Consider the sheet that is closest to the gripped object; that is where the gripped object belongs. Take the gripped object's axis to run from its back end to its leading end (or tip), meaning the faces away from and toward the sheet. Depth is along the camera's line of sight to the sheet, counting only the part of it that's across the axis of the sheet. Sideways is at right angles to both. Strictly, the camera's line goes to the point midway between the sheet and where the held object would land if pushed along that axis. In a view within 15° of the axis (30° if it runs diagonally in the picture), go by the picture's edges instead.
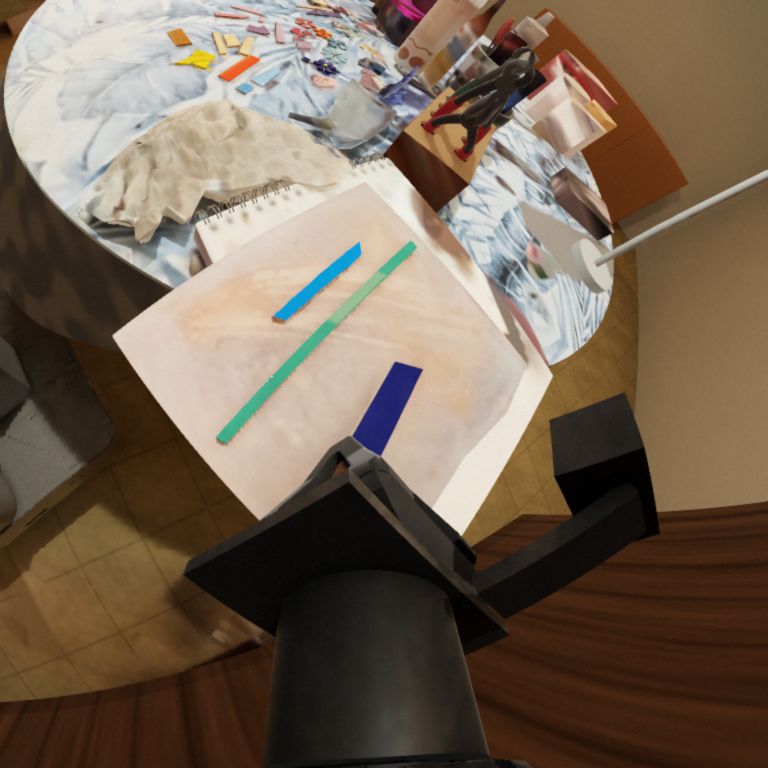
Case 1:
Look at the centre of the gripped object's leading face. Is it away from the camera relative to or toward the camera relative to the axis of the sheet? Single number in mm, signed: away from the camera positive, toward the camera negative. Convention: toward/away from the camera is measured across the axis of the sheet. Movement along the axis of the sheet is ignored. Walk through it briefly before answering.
Leading end at (384, 408), sheet at (371, 358)
Gap along the axis ≈ 32.6 mm
Pushed straight on, it lands at (360, 416)
Its miss has a component of 35.2 px toward the camera
Scale that way ≈ 1.24 px/mm
Offset = 35.2 / 1.24 = 28.4 mm
Answer: -28.4

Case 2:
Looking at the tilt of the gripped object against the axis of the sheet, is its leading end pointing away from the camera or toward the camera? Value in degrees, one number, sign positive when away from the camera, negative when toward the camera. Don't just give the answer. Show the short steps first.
If it were straight, the gripped object would be seen about 32° from end-on
It's seen about 51° from end-on
Its back end leans 51 - 32 = 19° away from the camera, so its leading end points toward the camera
Answer: -19
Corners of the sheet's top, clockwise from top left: (101, 343), (376, 176), (530, 370), (365, 615)
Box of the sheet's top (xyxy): [101, 176, 530, 615]
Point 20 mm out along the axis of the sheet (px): (385, 349)
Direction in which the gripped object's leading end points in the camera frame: [-0.73, 0.30, 0.61]
